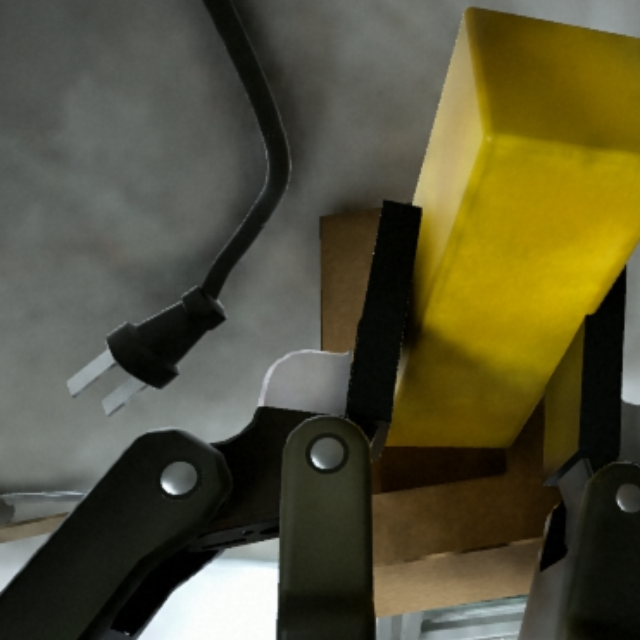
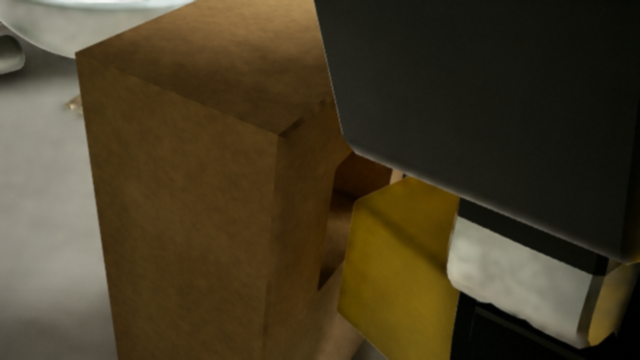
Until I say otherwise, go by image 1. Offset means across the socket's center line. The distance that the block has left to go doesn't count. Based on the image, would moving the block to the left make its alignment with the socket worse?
No
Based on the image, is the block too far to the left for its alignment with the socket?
No
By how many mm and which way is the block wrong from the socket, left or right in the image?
4.4 mm right
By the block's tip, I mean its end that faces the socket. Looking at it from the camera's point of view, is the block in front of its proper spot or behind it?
behind
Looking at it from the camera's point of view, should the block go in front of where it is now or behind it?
front
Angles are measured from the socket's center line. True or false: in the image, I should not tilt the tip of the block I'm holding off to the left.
True
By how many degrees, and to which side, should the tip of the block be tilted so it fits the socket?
20° to the right
